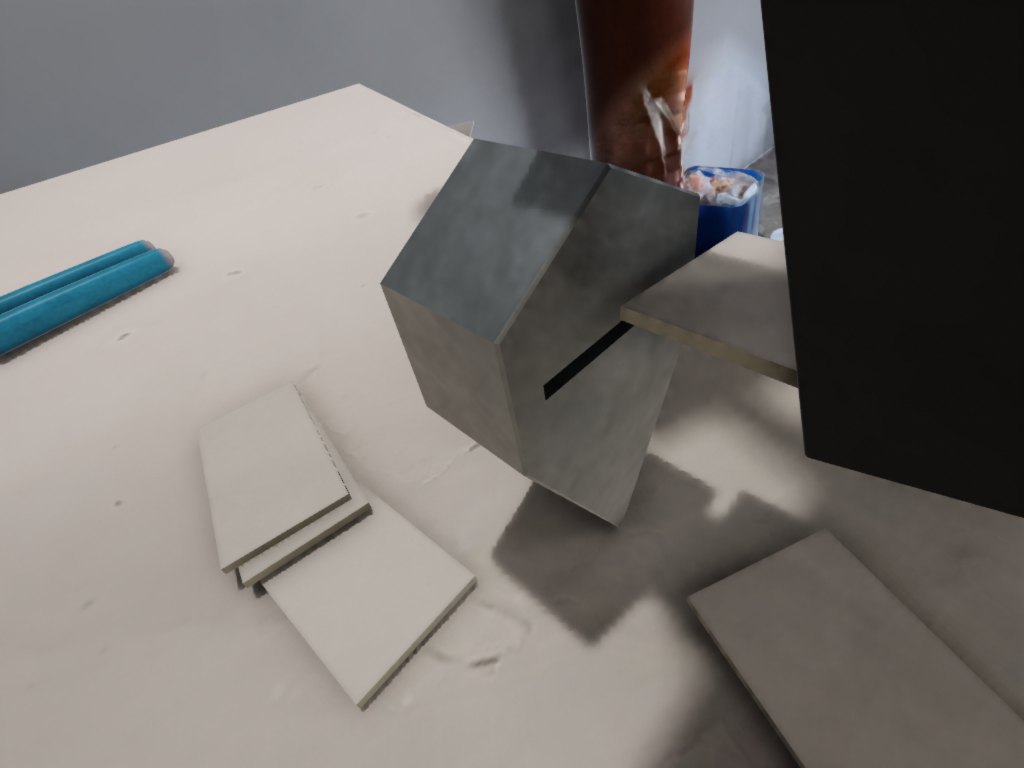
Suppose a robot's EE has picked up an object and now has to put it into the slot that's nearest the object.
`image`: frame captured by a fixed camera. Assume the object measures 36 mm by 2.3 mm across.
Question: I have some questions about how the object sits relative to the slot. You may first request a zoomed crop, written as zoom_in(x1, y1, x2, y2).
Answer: zoom_in(410, 20, 850, 460)
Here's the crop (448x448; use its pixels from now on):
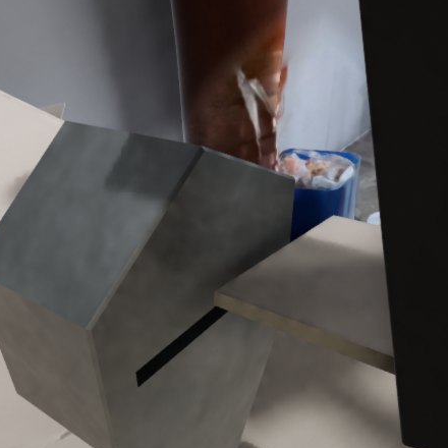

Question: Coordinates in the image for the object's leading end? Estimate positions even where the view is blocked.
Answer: (279, 255)

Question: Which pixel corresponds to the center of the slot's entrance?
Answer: (209, 319)

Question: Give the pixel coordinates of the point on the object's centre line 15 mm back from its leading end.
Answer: (370, 281)

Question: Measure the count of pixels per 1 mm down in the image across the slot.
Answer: 5.8

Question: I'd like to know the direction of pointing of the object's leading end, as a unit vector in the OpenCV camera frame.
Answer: [-0.70, -0.39, 0.60]

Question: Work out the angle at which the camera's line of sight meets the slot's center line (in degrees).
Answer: 61.0 degrees

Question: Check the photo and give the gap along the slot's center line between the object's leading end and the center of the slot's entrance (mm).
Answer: 5.8 mm

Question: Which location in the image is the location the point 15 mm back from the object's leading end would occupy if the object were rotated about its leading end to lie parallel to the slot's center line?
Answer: (369, 283)

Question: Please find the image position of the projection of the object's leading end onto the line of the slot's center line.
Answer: (237, 331)

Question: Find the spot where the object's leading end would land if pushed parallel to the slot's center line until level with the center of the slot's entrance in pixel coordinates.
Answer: (249, 246)

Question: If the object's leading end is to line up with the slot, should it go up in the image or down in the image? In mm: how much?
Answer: down, 13.8 mm

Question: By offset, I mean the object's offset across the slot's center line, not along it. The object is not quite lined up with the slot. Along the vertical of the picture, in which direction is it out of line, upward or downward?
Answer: Upward

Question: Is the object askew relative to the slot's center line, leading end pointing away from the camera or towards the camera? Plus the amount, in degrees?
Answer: 0.0 degrees

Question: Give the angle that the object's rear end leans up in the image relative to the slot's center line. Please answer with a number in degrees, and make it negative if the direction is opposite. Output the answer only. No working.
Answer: 0.7

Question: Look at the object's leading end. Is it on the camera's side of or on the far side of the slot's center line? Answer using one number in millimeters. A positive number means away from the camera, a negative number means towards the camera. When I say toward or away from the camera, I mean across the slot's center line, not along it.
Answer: 3.5

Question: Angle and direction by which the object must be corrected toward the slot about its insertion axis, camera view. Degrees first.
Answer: 7.2° counterclockwise
